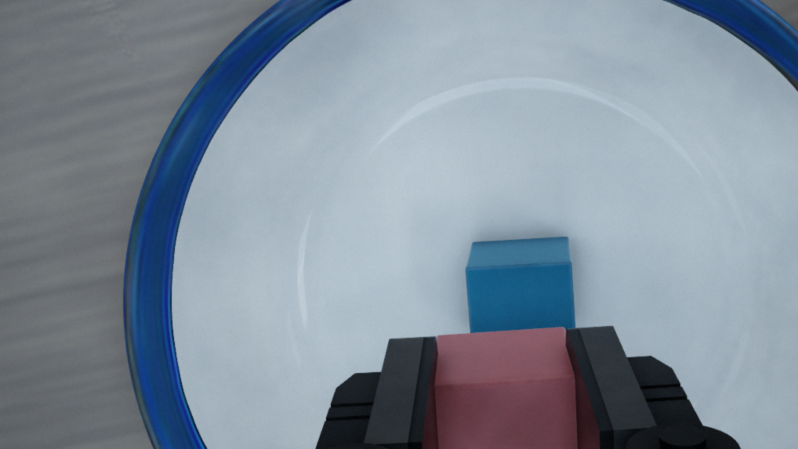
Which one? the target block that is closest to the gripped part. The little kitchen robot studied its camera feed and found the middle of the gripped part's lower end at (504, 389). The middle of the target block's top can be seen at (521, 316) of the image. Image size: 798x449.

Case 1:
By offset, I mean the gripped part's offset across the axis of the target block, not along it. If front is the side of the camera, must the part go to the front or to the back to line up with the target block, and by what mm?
To the front, 1.0 mm.
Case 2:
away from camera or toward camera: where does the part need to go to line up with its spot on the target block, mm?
toward camera, 1.0 mm
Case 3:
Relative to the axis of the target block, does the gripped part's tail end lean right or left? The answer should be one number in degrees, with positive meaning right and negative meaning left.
3.1
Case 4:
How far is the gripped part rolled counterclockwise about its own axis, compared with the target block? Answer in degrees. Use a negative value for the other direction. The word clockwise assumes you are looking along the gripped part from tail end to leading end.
-0.4
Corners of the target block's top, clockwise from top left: (464, 267), (572, 261), (578, 364), (472, 370)
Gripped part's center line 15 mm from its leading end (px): (506, 430)
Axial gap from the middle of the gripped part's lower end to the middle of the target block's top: 33.4 mm
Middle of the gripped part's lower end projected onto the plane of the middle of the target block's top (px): (509, 320)
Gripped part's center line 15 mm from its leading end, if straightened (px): (501, 430)
